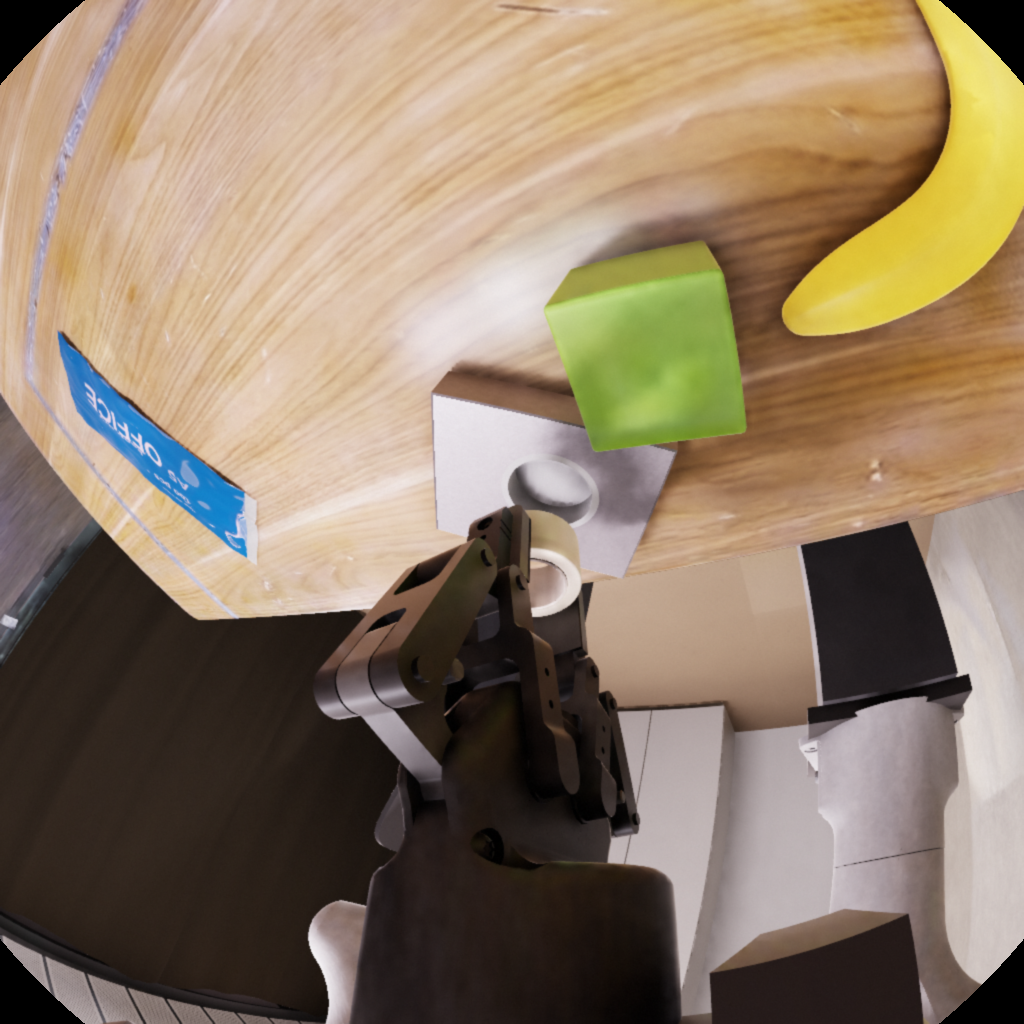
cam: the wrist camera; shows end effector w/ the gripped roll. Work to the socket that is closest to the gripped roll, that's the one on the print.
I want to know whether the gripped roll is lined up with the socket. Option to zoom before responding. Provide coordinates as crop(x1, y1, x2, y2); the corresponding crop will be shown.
crop(450, 400, 660, 610)
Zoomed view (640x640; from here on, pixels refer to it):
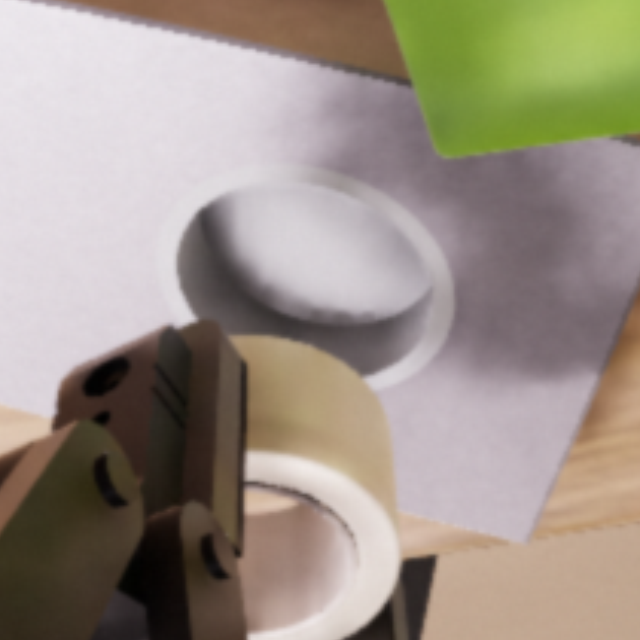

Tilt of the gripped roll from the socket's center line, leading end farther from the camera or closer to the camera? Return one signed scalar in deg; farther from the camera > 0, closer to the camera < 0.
+10

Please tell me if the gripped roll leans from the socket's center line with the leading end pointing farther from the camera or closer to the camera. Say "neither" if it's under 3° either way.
farther

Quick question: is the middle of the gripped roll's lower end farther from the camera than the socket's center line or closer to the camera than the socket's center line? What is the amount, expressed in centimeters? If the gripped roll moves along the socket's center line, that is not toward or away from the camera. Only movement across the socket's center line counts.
farther, 0.1 cm

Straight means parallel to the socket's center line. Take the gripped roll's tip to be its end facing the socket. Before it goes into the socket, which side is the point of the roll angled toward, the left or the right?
It's angled toward the left.
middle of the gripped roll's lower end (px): (249, 446)
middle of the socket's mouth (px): (302, 287)
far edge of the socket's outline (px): (275, 372)
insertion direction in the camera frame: [0.27, -0.68, 0.68]
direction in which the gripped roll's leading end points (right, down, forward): [0.05, -0.61, 0.79]
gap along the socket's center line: 3.3 cm
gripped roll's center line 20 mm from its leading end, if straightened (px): (212, 557)
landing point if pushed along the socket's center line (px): (300, 289)
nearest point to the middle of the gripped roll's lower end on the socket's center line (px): (252, 444)
